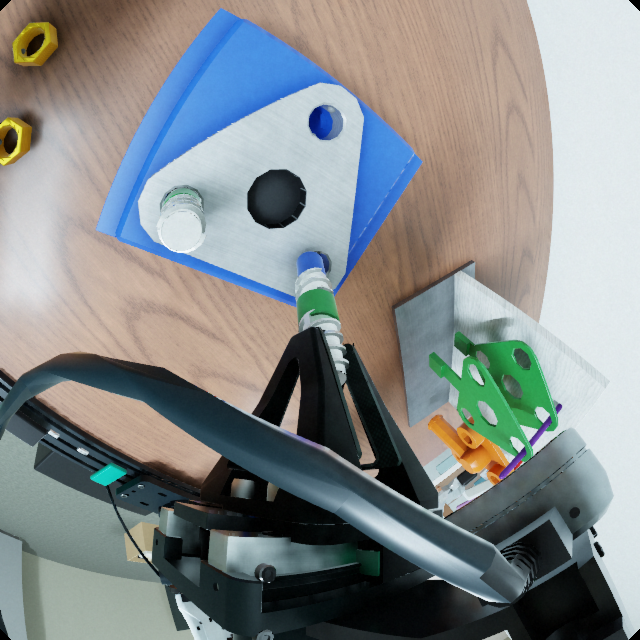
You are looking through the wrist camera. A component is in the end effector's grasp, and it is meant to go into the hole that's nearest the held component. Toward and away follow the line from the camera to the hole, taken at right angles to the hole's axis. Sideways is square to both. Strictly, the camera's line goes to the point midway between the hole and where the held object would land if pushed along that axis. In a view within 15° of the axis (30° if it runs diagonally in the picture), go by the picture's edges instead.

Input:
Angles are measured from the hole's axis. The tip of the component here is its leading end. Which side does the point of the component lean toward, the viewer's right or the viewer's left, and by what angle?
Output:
The viewer's right, 20°

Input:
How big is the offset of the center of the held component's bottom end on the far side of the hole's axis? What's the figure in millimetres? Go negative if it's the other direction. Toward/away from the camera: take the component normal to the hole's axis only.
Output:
-10

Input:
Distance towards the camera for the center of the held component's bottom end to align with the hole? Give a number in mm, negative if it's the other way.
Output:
-10

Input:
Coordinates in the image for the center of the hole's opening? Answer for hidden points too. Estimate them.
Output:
[314, 268]

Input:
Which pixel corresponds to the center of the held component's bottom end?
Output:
[309, 259]

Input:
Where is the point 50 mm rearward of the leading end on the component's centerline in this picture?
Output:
[318, 318]

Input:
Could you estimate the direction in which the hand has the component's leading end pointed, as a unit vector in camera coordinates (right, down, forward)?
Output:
[-0.11, -0.72, 0.69]

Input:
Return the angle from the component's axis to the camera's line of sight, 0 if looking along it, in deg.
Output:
35°

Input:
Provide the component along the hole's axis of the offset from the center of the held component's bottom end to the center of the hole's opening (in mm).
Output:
4 mm

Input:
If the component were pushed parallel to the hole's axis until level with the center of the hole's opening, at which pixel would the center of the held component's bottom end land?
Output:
[306, 257]
